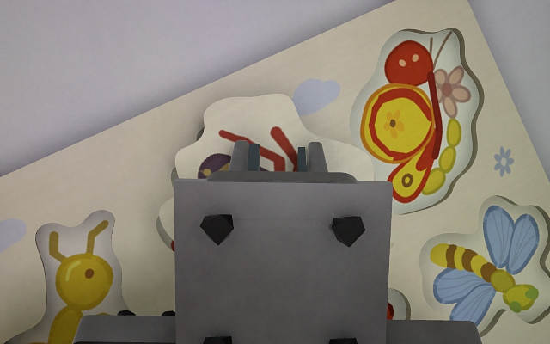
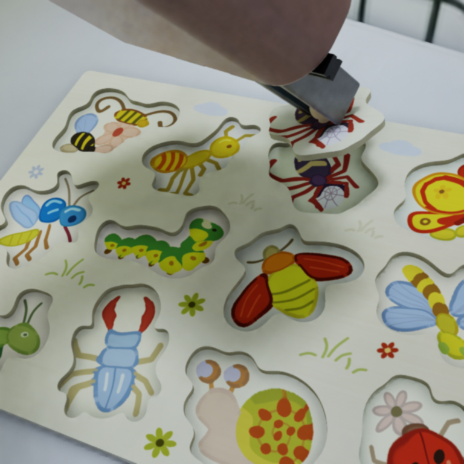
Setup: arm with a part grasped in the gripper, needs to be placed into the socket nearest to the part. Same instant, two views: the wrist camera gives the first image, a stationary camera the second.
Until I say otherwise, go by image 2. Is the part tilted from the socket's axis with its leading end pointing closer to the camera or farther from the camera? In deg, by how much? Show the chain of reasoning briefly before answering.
Leading end at [323, 123]
10 mm back along its center line: [319, 106]
If it were straight, that would be at [323, 108]
The difference has a component of 2.4 px farther from the camera
At about 1.32 px/mm, that's 2.4 / 1.32 = 1.8 mm
Its rear end leans asin(1.8 / 10) = 10° that way, so its leading end points closer to the camera
=> Closer, 10°

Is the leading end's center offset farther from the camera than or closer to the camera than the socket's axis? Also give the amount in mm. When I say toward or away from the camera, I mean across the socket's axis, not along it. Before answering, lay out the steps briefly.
Image 2: leading end at [323, 123], socket at [321, 168]
Image 1: leading end at [268, 198], socket at [253, 209]
Let g be the gap along the axis, d the offset away from image 2's camera, and s the offset to the right in image 2
s ≈ 1.0 mm
In image 2 it looks 23.6 mm out along the axis: 0.68 g + 0.73 d = 23.6
In image 1 it looks 4.5 mm out along the axis: 0.25 g - 0.73 d + 0.64 s = 4.5
Solving: g = 29.5 mm, d = 4.8 mm
=> Farther, 4.8 mm
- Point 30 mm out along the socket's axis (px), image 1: [277, 212]
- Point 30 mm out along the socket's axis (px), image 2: [321, 128]
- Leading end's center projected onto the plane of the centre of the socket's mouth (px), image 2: [322, 162]
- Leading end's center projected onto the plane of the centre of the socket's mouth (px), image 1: [246, 197]
